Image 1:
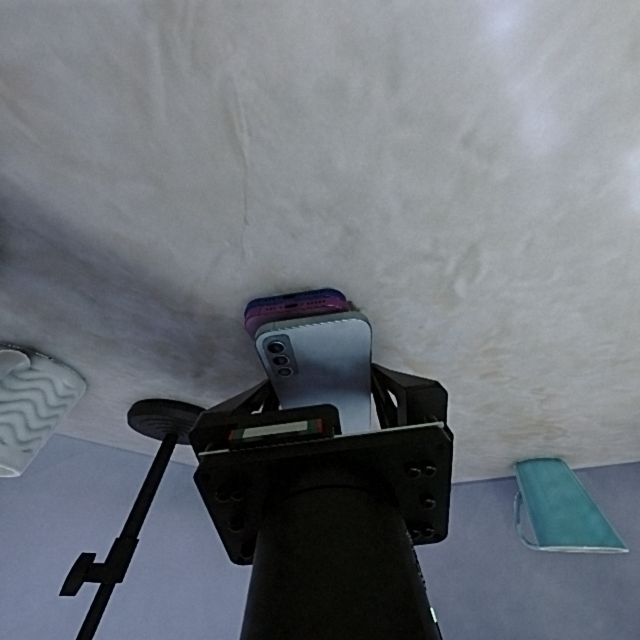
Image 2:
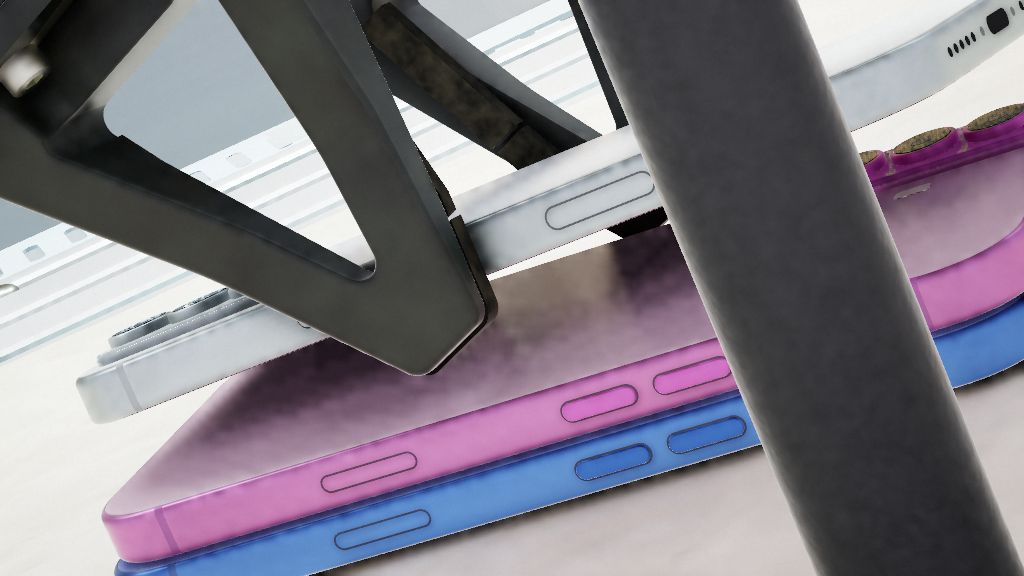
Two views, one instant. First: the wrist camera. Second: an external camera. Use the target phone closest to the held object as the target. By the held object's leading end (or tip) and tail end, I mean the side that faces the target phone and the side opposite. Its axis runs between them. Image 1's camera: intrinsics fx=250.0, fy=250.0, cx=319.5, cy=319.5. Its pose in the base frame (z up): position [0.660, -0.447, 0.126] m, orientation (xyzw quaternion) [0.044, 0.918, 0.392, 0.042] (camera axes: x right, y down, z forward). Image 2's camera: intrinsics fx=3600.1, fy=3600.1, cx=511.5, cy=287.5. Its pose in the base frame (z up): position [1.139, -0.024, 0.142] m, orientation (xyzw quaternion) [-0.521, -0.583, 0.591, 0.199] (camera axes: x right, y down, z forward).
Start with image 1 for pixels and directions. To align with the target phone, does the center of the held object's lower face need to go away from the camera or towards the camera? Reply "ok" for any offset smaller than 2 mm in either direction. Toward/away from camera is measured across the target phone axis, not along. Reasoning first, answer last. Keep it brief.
Image 1: leading end at x=323, y=386, target phone at x=317, y=374
Image 2: leading end at x=568, y=222, target phone at x=585, y=308
Let g be the gap along the axis, d the offset away from image 1's camera, and s the offset to the right in image 1
s ≈ 5.7 mm
In image 1 it looks 9.5 mm out along the axis: 0.85 g + 0.52 d - 0.01 s = 9.5
In image 2 it looks 2.6 mm across the axis (right is positive): 0.8 d + 0.59 s = 2.6
Solving: g = 11.8 mm, d = -1.0 mm
So: ok
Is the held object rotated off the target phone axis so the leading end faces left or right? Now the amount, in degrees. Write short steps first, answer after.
Leading end at x=323, y=386
10 mm back along its center line: x=324, y=398
If it were straight, that would be at x=323, y=398
The difference has a component of 1.4 px right
At about 1.32 px/mm, that's 1.4 / 1.32 = 1.1 mm
Its tail end leans asin(1.1 / 10) = 6° that way, so its leading end points left
So: left, 6°
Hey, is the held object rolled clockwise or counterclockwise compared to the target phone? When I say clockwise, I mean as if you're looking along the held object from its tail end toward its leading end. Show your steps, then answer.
Across its leading end, its midline runs from x=279, y=392 to x=369, y=380
Matched to the target phone, that would run from x=280, y=395 to x=369, y=378
So it's rolled about 6° clockwise
So: clockwise
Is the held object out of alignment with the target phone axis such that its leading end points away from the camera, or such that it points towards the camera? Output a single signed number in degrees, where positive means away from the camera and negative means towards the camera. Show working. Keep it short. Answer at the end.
Leading end at x=323, y=386
10 mm back along its center line: x=324, y=398
If it were straight, that would be at x=323, y=398
The difference has a component of 0.6 px towards the camera
At about 0.61 px/mm, that's 0.6 / 0.61 = 1.0 mm
Its tail end leans asin(1.0 / 10) = 6° that way, so its leading end points away from the camera
So: 6
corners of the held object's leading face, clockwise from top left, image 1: x=250, y=324, x=369, y=307, x=368, y=425, x=296, y=434
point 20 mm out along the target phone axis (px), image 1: x=316, y=396
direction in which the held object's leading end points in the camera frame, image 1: [-0.07, -0.65, 0.75]
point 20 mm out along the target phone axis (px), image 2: x=533, y=185
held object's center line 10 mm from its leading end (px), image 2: x=541, y=160
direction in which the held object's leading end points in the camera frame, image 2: [0.40, 0.91, 0.08]
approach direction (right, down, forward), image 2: [0.38, 0.90, 0.22]
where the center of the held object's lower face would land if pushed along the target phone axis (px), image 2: x=598, y=293
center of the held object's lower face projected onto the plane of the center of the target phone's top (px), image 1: x=324, y=373
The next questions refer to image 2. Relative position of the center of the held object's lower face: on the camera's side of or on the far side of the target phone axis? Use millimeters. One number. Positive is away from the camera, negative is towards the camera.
5.2
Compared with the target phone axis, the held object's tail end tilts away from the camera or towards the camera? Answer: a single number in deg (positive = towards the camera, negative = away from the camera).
-8
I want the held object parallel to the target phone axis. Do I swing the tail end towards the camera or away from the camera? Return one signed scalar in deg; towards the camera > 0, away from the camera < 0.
8
